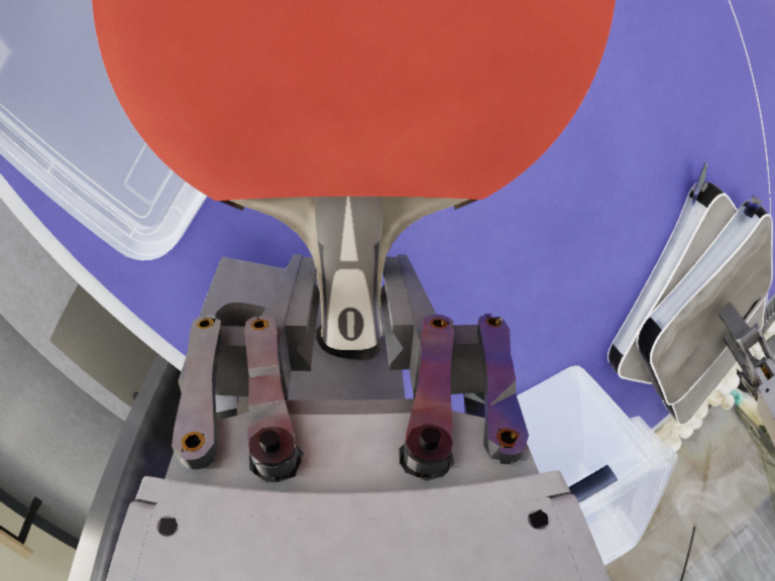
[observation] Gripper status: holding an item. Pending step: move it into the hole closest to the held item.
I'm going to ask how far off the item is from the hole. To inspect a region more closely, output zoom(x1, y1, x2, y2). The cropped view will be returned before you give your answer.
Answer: zoom(240, 160, 500, 420)
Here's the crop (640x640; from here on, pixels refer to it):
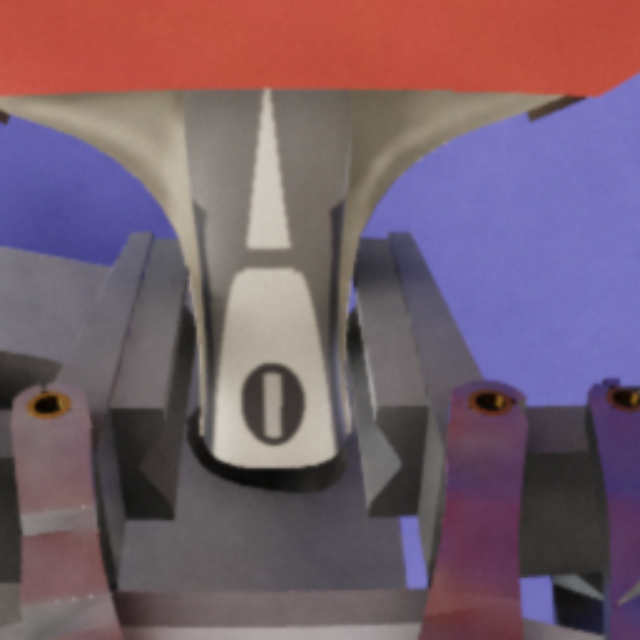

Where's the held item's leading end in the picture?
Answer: (274, 425)

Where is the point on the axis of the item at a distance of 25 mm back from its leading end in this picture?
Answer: (272, 361)

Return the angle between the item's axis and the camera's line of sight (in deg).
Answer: 32

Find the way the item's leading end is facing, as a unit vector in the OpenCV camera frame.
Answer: [-0.06, 0.62, 0.78]

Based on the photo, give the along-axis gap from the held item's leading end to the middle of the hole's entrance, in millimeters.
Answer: 6.4

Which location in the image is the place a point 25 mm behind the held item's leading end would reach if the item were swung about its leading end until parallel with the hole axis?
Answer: (303, 351)

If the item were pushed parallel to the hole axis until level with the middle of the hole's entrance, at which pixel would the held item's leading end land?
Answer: (268, 441)

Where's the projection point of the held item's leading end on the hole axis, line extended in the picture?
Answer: (275, 425)

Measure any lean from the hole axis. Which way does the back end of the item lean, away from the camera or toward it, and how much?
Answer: Toward the camera, 12 degrees.

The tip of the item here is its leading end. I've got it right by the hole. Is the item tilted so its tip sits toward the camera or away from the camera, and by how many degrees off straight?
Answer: Tip away from the camera, 12°

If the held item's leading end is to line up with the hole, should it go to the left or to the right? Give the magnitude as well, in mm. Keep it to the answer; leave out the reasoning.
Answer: 0.1 mm right

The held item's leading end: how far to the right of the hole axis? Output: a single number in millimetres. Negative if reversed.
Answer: -0.1

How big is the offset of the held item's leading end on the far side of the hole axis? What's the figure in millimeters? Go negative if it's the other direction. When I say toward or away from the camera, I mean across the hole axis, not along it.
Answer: -0.1

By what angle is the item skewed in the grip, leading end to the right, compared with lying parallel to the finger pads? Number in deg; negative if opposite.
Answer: 1
